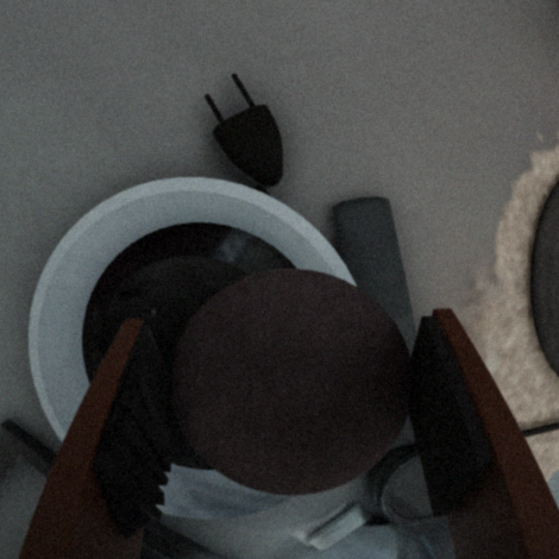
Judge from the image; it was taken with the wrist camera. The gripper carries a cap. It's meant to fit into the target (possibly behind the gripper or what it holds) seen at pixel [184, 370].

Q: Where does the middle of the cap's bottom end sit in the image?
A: [291, 389]
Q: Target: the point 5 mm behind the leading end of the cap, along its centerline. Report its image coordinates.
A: [291, 397]
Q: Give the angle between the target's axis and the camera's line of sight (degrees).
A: 21.7 degrees
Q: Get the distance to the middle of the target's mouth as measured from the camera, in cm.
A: 11.3 cm
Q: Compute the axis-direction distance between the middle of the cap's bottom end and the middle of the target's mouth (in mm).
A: 19.6 mm
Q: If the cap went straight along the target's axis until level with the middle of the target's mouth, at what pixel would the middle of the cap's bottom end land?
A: [287, 366]
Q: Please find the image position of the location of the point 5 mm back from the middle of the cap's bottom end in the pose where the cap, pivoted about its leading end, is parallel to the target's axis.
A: [293, 397]
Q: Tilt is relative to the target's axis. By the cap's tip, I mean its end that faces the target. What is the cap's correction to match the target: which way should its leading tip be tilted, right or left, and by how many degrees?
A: Left, 3.5 degrees
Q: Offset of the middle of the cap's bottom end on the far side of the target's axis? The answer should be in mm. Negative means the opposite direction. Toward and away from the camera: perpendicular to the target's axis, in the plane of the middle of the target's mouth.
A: -10.0
